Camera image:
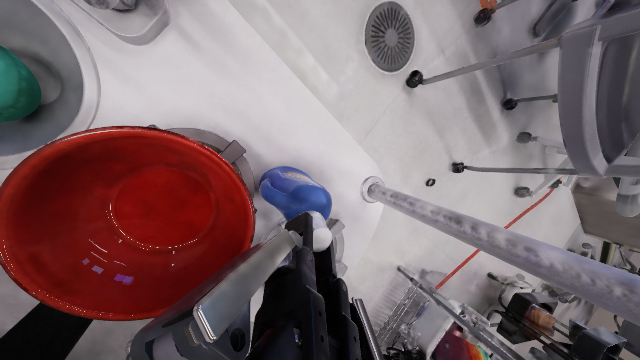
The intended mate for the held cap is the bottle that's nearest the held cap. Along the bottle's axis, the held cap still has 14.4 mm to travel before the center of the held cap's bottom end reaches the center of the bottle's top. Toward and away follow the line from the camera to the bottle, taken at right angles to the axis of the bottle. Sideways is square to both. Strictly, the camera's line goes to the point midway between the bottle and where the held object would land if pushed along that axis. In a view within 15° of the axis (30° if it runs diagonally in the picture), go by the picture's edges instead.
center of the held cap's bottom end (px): [309, 225]
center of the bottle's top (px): [314, 212]
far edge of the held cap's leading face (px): [318, 235]
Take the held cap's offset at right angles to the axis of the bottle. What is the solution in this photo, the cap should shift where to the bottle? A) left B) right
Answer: B
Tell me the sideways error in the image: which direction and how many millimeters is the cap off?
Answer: Left, 10.2 mm
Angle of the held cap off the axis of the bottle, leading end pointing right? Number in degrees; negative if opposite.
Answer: 1.2
